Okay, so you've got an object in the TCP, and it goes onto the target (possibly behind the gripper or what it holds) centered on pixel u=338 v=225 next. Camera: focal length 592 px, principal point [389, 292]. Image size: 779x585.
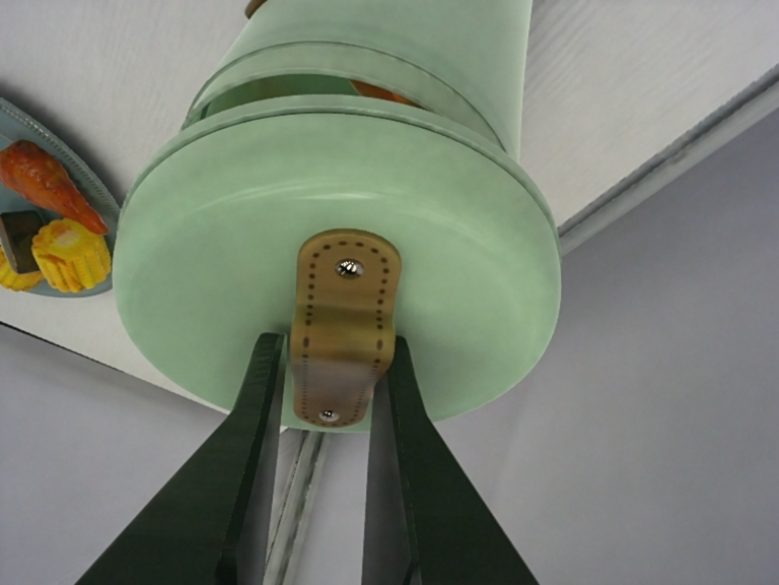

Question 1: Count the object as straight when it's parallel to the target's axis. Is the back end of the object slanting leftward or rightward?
It slants rightward.
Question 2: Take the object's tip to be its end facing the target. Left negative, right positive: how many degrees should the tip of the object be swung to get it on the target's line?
9°
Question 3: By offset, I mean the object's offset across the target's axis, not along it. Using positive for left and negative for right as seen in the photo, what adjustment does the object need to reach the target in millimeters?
+5.7 mm
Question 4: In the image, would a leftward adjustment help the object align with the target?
Yes
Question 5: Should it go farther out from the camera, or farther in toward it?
Farther out from the camera, 9.0 mm.
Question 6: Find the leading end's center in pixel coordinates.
[343, 277]
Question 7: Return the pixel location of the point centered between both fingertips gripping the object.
[334, 384]
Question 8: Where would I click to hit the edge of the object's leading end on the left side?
[122, 237]
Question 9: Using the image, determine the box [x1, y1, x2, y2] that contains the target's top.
[170, 69, 512, 327]
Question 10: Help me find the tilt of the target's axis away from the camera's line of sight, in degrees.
47 degrees
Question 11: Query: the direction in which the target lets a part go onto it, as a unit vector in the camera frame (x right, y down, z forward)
[0.18, -0.77, 0.61]
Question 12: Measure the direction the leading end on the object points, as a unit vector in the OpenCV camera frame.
[0.01, -0.79, 0.61]
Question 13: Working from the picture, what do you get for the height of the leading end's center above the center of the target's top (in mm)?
25.4 mm
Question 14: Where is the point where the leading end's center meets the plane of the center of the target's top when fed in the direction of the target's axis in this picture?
[363, 211]
